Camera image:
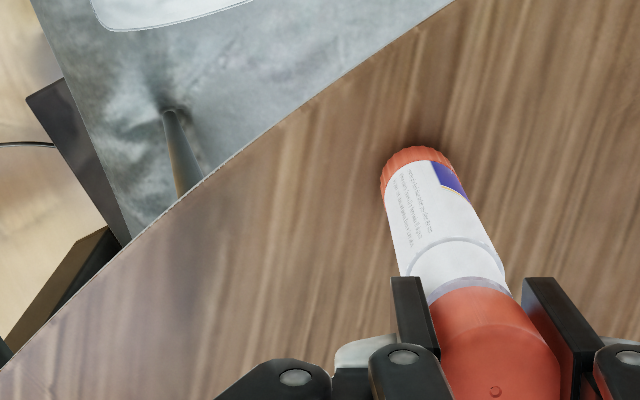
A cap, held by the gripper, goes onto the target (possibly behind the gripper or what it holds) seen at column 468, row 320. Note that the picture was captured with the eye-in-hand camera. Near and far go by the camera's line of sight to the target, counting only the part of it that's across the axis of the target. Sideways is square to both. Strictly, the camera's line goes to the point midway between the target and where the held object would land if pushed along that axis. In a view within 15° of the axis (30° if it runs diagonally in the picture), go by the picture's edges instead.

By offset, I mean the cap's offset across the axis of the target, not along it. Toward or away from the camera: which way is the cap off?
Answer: Away from the camera
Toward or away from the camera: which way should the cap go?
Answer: Toward the camera
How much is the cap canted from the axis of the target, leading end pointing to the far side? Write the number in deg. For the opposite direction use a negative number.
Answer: 11.1
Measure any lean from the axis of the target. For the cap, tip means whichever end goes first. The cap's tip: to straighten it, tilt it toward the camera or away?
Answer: Toward, by 11.1°.
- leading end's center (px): (473, 342)
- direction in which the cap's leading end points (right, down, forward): [0.05, -0.17, 0.98]
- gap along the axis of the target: 5 mm
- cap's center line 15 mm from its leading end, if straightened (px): (487, 381)
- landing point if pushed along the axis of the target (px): (469, 331)
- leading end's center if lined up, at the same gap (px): (472, 331)
